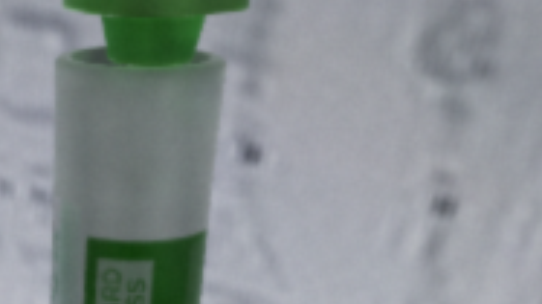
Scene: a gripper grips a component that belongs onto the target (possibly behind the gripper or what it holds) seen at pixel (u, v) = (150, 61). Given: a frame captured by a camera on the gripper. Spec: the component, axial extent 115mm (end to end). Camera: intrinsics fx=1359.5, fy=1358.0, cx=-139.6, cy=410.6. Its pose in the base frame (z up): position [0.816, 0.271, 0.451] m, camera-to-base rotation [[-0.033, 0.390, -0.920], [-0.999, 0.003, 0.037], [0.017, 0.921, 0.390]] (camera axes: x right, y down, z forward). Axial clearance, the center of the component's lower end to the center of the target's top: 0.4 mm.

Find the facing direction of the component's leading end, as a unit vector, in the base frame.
[0.00, 0.00, -1.00]
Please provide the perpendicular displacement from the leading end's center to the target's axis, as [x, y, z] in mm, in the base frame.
[6.8, 0.0, 0.0]
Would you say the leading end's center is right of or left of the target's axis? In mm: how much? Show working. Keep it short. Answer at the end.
Leading end at [140, 55], target at [150, 61]
Gap along the axis ≈ 0.4 mm
Pushed straight on, it lands at [140, 51]
Its miss has a component of 10.6 px left
Scale that way ≈ 9.62 px/mm
Offset = 10.6 / 9.62 = 1.1 mm
Answer: Left, 1.1 mm
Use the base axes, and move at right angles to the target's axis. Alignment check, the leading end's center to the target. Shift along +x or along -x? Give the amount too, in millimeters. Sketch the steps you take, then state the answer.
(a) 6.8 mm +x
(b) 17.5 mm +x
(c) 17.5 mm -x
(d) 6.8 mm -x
Move right ≈ 1.1 mm, along [0.17, -0.99, 0.00]
Move farther from the camera ≈ -6.7 mm, along [-0.99, -0.17, 0.00]
x: 1.1 × 0.17 + -6.7 × -0.99 = 6.8 mm
Answer: a
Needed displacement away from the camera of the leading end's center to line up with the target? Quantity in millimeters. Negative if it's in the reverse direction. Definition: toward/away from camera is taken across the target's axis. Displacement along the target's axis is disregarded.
-6.7
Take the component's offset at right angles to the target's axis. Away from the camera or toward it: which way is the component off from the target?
away
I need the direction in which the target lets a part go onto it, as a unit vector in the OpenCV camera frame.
[-0.02, -0.92, -0.39]
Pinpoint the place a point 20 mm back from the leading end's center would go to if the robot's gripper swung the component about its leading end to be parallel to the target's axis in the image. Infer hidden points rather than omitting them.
[129, 234]
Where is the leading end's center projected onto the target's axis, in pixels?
[150, 65]
